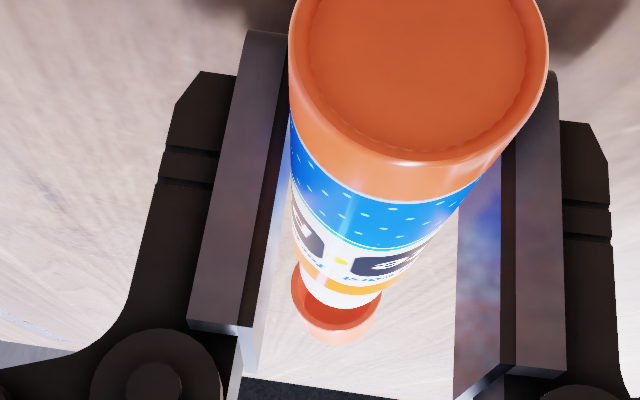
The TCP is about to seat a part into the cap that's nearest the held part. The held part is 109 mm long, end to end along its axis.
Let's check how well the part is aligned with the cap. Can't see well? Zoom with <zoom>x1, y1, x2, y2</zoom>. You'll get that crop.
<zoom>180, 120, 430, 370</zoom>
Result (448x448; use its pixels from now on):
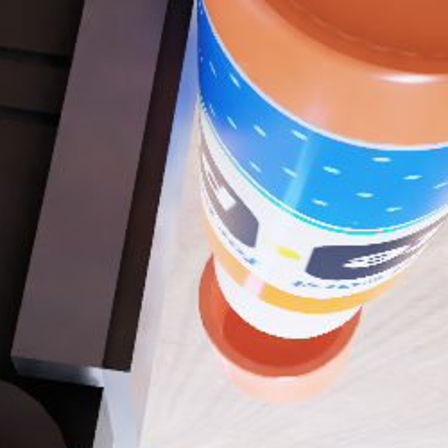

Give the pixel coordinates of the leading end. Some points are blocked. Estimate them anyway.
(295, 256)

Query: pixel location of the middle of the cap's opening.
(280, 296)

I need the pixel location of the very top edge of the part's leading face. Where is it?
(294, 178)

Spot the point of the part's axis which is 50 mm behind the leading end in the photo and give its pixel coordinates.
(329, 156)

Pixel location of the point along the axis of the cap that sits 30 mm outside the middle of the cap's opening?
(277, 255)

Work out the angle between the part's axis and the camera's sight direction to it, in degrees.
11 degrees

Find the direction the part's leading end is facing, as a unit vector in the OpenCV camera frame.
[-0.03, 0.26, 0.96]

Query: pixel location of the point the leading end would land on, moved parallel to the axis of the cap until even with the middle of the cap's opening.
(295, 305)

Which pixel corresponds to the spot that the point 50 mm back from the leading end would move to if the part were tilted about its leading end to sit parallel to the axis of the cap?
(295, 144)

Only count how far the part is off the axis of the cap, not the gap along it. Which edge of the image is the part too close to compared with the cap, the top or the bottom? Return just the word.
bottom

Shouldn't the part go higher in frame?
Yes

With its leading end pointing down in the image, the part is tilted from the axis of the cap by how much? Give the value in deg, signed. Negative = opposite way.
-1

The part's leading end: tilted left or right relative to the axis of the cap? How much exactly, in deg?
Left, 4 degrees

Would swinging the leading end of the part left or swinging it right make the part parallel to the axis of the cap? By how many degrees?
Right, 4 degrees

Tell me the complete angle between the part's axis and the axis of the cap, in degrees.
4 degrees
